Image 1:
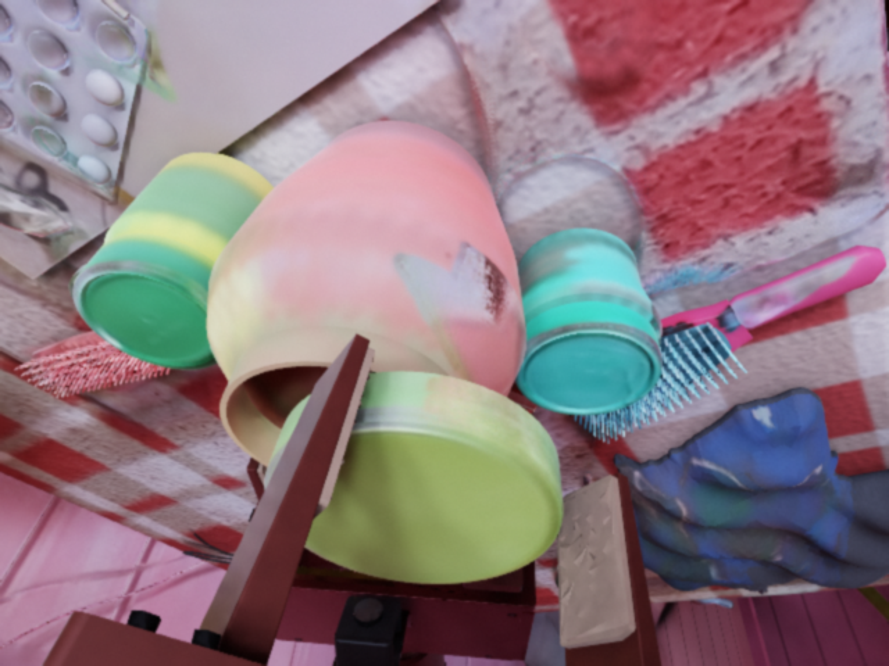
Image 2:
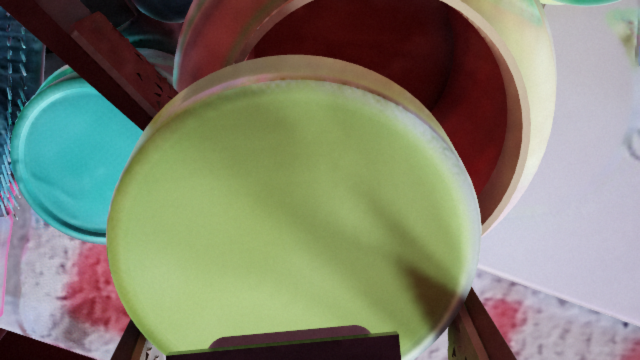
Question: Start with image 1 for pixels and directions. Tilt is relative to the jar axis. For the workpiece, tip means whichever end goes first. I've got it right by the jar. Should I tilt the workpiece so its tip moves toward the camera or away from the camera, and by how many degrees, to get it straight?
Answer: Tip toward the camera, 7°
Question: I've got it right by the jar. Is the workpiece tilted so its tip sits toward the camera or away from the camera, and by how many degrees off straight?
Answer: Tip away from the camera, 7°
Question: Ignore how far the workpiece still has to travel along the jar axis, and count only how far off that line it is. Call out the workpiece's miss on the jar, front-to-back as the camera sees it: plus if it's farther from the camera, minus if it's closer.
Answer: -7.5 mm
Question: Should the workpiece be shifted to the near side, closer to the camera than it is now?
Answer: No
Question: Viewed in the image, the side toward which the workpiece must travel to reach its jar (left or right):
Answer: Left
